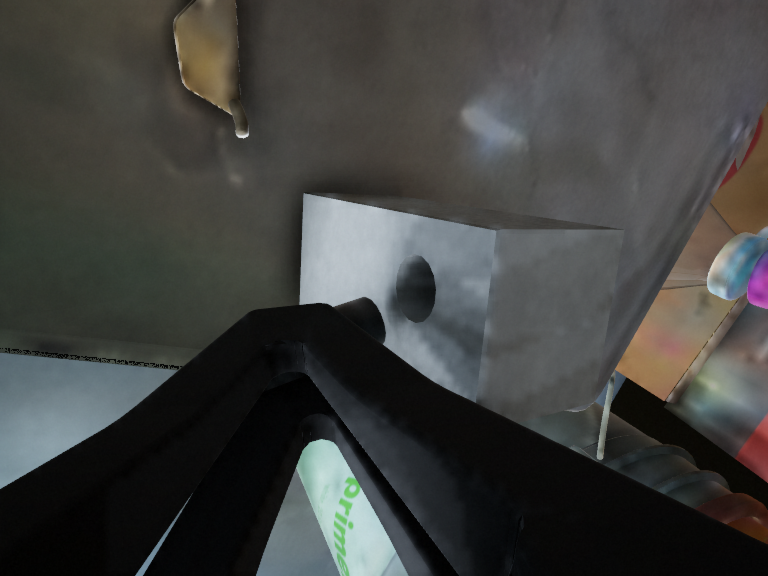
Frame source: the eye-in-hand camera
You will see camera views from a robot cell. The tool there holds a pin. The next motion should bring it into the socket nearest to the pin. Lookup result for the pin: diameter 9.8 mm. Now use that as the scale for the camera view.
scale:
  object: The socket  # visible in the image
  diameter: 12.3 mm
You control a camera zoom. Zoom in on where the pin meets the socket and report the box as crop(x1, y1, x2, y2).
crop(300, 200, 490, 390)
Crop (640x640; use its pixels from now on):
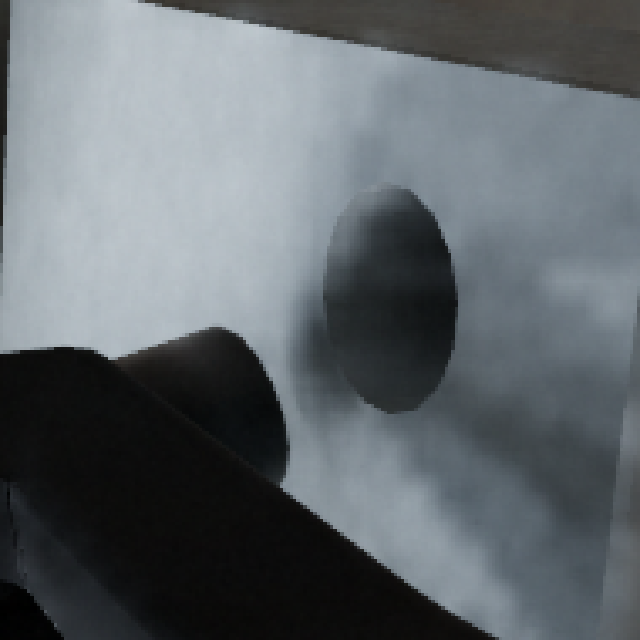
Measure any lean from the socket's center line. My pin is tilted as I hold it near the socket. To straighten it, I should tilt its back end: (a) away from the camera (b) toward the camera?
b
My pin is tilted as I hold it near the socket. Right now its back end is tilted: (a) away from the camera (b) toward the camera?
a
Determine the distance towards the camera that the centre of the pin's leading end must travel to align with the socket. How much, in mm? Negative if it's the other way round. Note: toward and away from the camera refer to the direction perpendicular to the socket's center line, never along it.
7.2
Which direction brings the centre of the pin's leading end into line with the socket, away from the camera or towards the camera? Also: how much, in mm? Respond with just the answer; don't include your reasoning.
towards, 7.2 mm
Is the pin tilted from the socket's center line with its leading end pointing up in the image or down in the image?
up
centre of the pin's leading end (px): (248, 407)
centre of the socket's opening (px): (386, 298)
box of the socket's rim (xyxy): [324, 183, 456, 413]
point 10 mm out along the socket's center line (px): (225, 309)
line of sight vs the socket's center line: 55°
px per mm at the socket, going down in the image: 18.6
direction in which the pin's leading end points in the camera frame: [0.86, -0.28, 0.43]
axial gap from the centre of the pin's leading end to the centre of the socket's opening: 4.9 mm
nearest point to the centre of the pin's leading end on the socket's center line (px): (309, 303)
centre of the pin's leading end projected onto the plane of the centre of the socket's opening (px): (323, 399)
